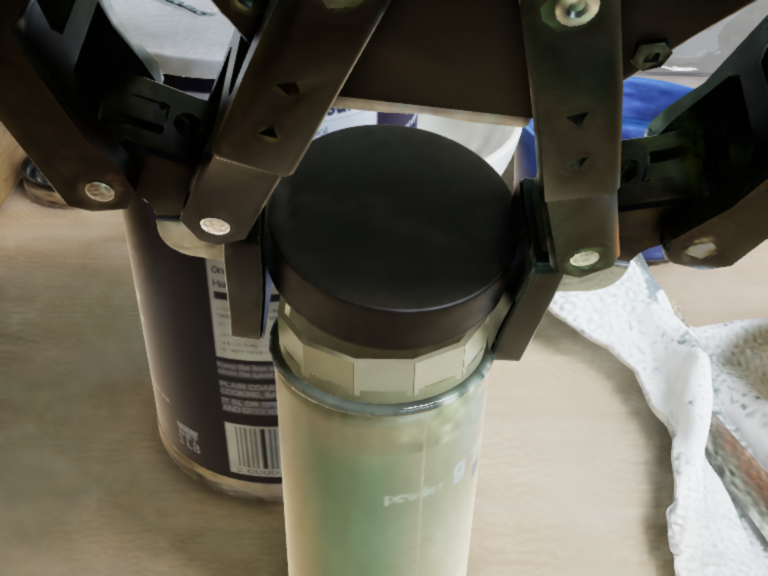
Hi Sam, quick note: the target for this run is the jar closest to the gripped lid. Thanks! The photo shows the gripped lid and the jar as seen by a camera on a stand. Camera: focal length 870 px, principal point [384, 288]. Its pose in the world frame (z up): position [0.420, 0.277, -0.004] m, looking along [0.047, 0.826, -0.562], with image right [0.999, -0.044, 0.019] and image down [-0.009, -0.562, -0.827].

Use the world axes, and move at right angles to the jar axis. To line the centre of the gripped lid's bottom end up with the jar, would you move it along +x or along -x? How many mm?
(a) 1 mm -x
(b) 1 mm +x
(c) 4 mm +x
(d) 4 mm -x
a
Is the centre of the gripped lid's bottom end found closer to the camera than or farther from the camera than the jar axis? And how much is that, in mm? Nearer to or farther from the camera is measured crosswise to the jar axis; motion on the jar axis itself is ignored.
3 mm farther
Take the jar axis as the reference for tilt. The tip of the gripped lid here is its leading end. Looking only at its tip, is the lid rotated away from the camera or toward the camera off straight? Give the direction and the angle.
Away from the camera, 17°
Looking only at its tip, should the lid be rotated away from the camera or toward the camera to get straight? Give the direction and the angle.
Toward the camera, 17°
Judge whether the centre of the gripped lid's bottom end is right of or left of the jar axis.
Right
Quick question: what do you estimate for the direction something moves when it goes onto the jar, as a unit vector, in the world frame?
[0.00, 0.00, -1.00]
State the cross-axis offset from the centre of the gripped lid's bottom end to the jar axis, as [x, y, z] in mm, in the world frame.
[-1.2, -2.6, 0.0]
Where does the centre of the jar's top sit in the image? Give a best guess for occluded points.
[382, 298]
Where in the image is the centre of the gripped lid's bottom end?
[388, 249]
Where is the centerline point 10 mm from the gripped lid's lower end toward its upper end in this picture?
[394, 215]
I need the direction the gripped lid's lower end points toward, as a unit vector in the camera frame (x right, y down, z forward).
[-0.11, 0.62, 0.78]
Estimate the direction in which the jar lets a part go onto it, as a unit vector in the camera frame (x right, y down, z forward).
[-0.02, 0.83, 0.56]
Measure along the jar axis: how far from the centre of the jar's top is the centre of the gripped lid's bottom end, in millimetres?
10 mm
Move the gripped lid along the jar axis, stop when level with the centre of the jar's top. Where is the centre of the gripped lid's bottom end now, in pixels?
[387, 291]
